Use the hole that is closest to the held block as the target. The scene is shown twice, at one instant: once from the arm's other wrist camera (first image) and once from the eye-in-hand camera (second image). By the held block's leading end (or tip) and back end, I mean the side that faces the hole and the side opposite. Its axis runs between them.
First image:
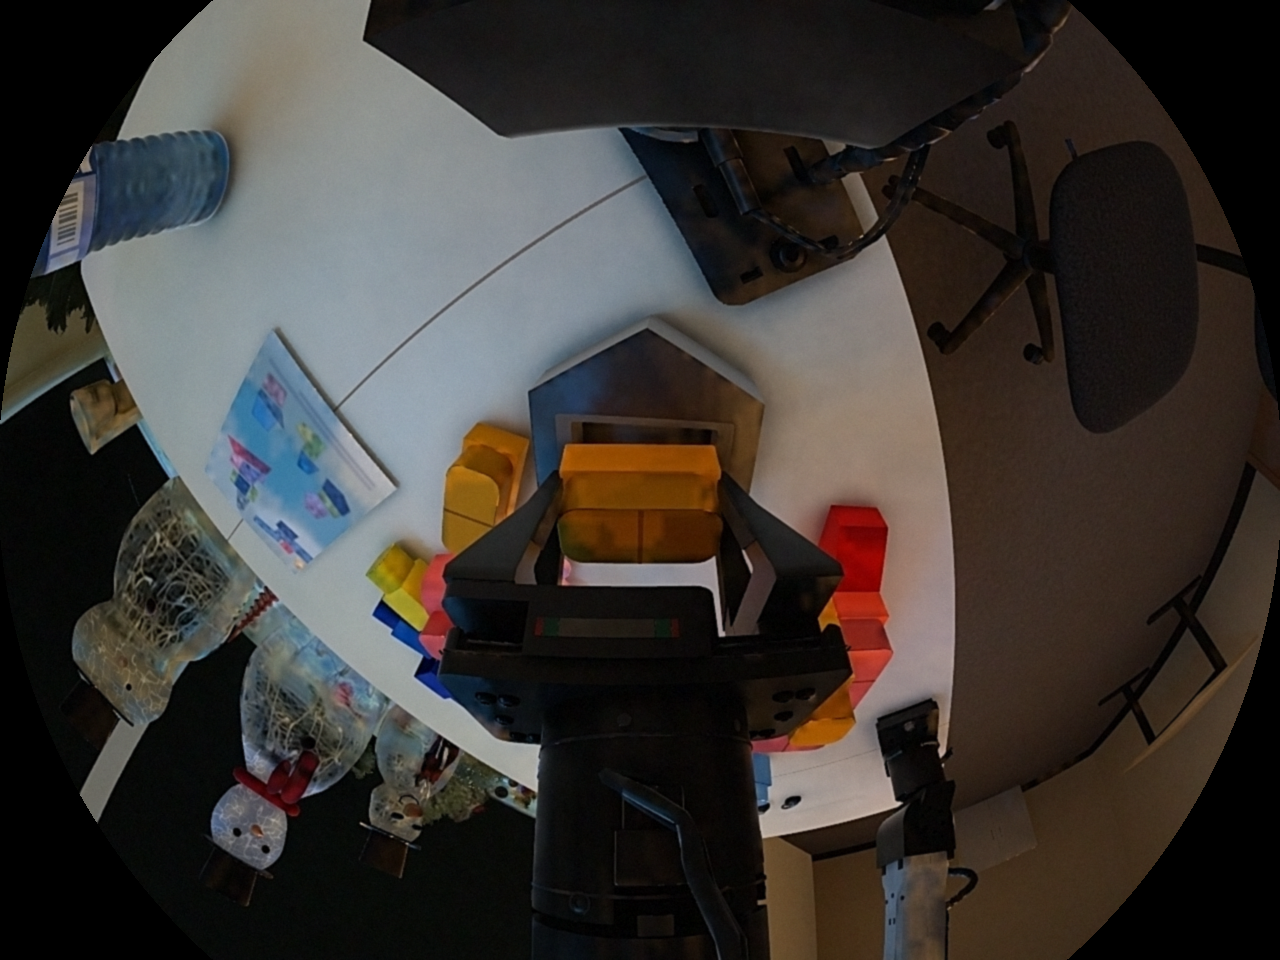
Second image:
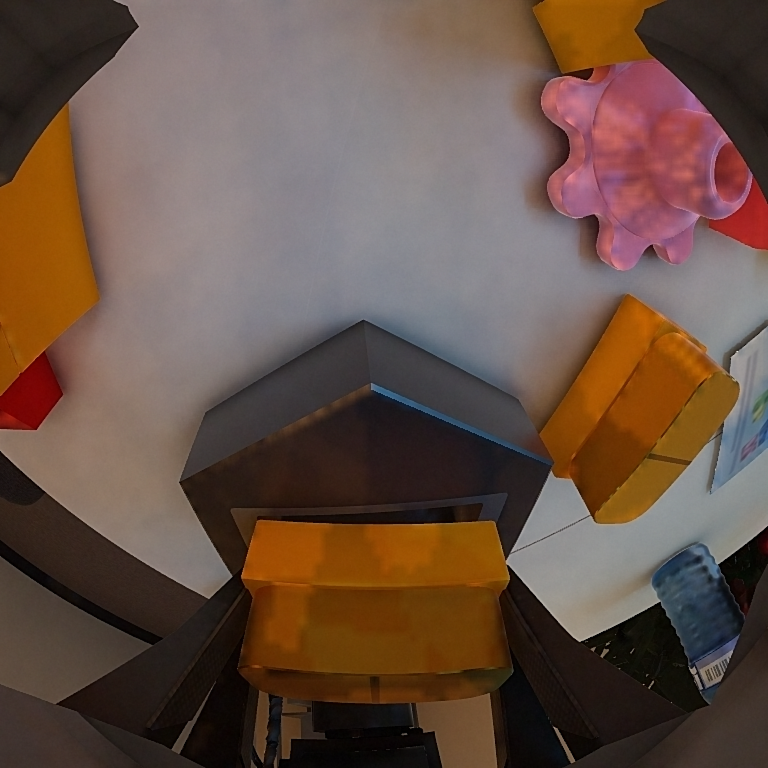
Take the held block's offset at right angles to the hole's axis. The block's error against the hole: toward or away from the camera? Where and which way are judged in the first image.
Away

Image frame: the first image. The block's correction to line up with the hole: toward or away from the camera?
Toward

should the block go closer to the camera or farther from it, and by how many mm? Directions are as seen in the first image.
closer to the camera, 4 mm

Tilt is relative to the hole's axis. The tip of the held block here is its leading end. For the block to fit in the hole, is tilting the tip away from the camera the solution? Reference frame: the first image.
Yes

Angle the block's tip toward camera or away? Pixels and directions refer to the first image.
away

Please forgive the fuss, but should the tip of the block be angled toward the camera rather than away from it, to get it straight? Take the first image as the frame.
No

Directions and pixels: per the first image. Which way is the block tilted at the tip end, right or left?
Left

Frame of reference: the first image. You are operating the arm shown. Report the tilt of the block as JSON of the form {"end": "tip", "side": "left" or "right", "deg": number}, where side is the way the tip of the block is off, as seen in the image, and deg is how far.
{"end": "tip", "side": "left", "deg": 5.7}
